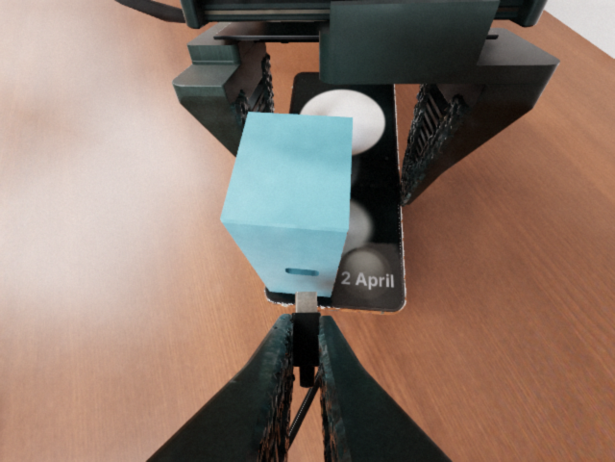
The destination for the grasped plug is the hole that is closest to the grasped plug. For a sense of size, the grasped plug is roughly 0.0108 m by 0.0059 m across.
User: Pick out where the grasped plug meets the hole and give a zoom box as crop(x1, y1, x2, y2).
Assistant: crop(210, 230, 390, 410)
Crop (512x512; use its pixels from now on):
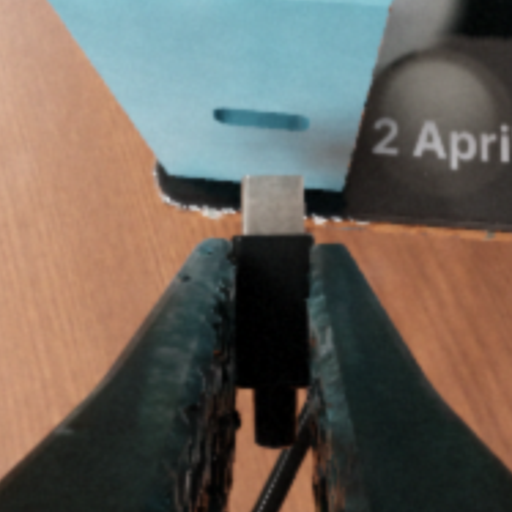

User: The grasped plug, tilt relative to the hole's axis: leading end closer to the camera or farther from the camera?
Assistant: closer

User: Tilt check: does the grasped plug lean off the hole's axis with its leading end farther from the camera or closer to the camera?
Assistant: closer
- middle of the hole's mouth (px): x=261, y=119

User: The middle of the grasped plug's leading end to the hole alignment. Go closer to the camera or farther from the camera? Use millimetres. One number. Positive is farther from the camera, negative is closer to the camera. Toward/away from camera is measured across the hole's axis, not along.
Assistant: -5.2

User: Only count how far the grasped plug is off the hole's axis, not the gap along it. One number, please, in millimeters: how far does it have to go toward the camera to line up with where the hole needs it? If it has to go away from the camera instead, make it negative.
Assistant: +5.2 mm
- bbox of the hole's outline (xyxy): [212, 108, 309, 130]
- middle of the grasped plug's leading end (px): x=272, y=175

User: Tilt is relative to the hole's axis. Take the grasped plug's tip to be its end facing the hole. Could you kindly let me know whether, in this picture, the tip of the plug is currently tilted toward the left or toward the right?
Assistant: The tip is tilted toward the left.
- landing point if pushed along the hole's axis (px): x=276, y=132
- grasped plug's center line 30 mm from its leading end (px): x=275, y=430
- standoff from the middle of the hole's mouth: 5.9 mm
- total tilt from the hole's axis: 9°
